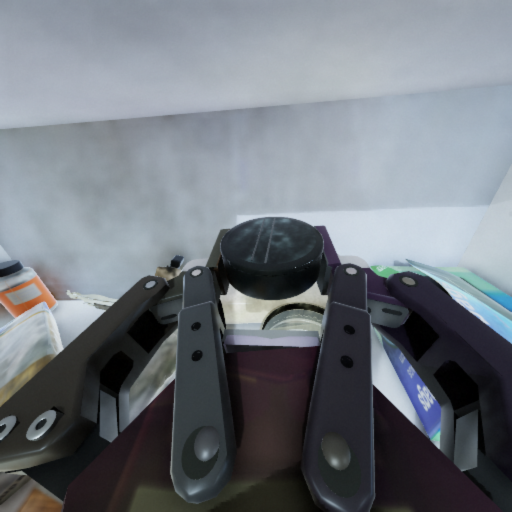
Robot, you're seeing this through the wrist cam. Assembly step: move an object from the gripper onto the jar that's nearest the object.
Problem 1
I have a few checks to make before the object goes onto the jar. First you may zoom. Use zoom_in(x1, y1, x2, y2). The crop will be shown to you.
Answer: zoom_in(180, 200, 410, 430)
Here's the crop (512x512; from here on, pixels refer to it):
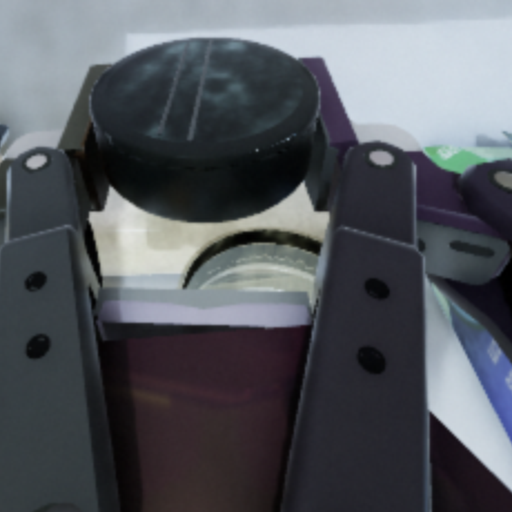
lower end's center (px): [204, 145]
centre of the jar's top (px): [279, 298]
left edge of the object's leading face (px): [106, 141]
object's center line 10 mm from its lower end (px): [202, 114]
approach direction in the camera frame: [0.06, 0.88, 0.48]
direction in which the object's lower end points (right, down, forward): [0.08, 0.81, 0.59]
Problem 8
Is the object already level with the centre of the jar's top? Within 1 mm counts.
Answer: no
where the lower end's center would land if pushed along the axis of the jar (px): [205, 216]
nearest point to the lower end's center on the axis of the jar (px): [287, 215]
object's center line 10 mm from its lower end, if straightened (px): [203, 112]
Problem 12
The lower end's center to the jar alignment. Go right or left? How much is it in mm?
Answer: right, 19.5 mm
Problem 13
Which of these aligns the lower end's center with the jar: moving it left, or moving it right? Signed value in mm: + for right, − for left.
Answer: 19.5
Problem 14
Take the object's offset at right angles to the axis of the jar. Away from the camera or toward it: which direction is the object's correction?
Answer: Toward the camera.
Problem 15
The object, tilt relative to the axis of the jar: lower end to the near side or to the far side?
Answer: far side
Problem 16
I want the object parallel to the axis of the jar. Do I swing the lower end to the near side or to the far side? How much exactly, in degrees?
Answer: near side, 8 degrees
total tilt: 8 degrees
